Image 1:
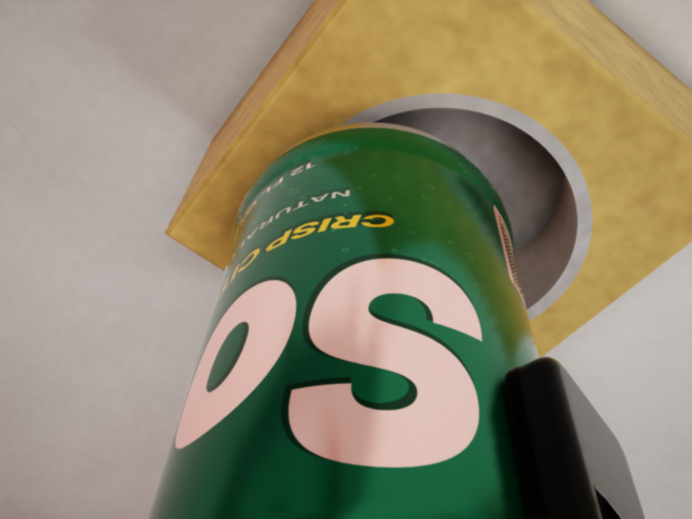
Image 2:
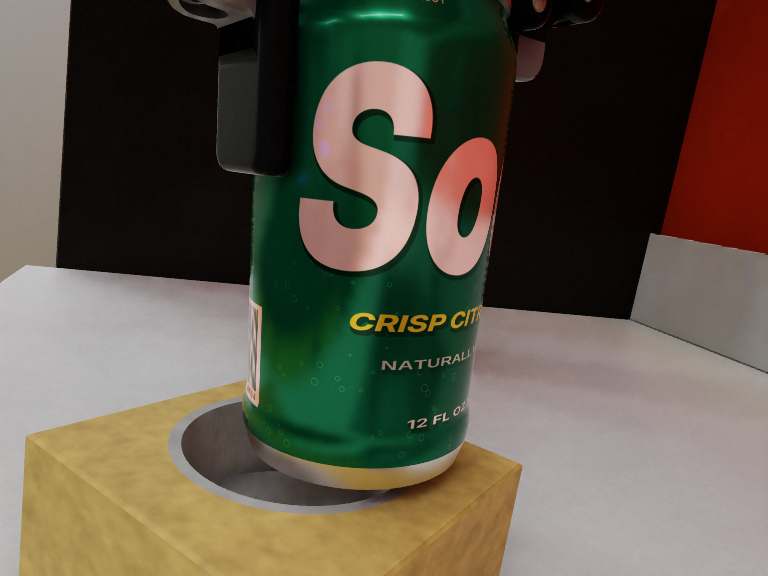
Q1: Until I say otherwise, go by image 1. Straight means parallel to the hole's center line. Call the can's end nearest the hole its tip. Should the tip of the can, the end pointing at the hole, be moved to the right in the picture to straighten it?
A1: Yes

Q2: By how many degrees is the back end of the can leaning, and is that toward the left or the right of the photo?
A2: 4°, toward the right.

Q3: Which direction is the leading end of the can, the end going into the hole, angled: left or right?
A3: left

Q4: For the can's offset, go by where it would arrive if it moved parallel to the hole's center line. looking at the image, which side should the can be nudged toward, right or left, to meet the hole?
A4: right
